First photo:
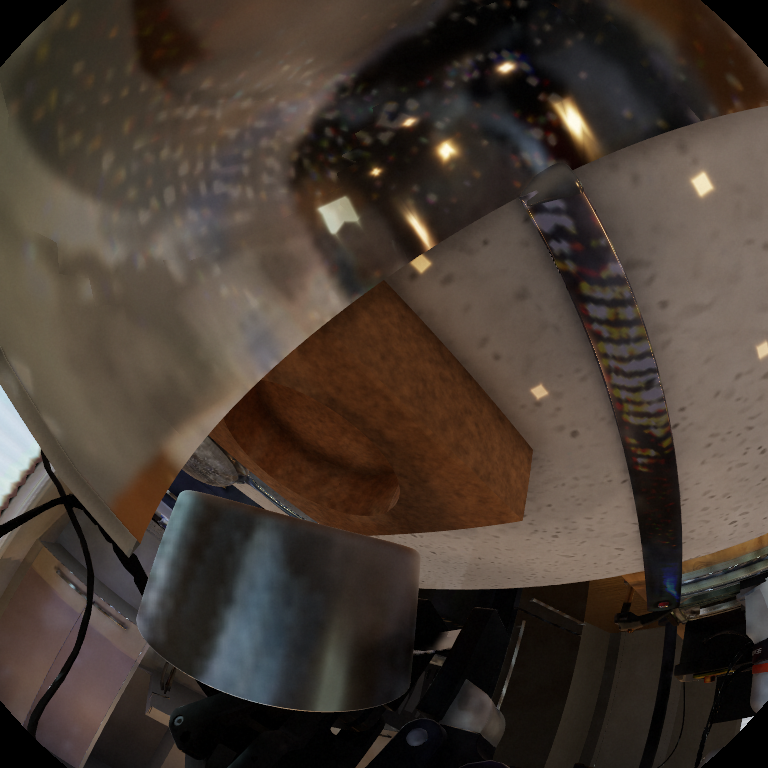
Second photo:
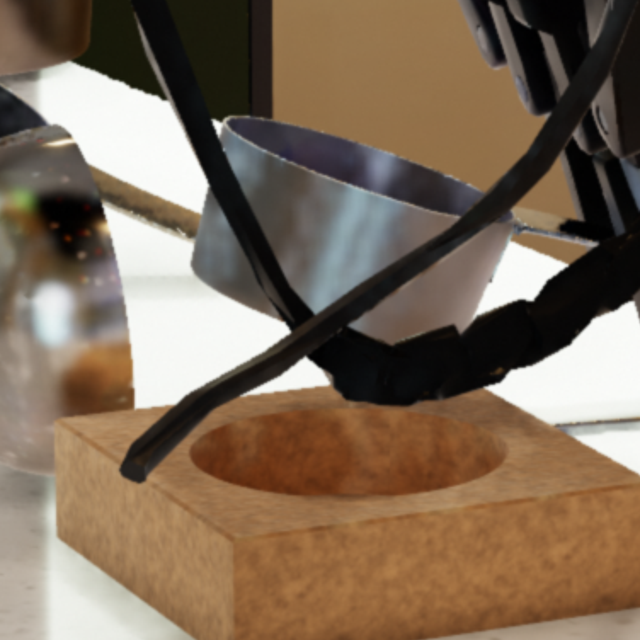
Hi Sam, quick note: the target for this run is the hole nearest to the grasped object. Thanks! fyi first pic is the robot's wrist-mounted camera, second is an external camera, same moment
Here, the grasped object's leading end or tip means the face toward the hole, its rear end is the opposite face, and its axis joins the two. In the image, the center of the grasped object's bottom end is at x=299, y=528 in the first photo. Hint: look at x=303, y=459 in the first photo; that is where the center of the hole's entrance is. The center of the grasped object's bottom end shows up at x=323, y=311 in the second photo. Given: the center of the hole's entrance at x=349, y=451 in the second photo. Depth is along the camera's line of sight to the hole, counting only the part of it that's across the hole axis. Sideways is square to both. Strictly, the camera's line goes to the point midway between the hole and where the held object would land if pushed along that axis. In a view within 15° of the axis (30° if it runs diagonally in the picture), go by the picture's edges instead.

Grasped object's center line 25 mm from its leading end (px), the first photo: x=274, y=639
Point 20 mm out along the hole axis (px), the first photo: x=265, y=518
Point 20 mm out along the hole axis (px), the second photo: x=349, y=343
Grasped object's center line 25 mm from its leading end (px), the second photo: x=366, y=181
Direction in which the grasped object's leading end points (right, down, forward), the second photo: [-0.32, 0.93, 0.19]
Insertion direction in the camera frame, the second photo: [-0.01, 0.96, 0.29]
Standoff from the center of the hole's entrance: 21 mm
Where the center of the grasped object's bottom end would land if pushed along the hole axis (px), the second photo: x=323, y=426
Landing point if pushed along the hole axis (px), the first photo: x=342, y=452
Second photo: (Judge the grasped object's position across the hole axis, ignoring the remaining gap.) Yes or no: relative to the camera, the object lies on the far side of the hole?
Yes
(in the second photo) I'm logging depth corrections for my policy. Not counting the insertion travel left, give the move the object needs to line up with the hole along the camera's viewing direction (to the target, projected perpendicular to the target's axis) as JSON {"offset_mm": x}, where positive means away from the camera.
{"offset_mm": -17}
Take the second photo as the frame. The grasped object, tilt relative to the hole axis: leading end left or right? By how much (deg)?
Left, 18.2°
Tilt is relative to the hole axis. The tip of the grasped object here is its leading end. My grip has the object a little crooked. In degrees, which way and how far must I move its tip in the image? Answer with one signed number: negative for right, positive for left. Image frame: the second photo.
-18.2°
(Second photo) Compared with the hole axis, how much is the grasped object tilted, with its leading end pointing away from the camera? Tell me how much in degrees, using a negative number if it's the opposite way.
-4.5
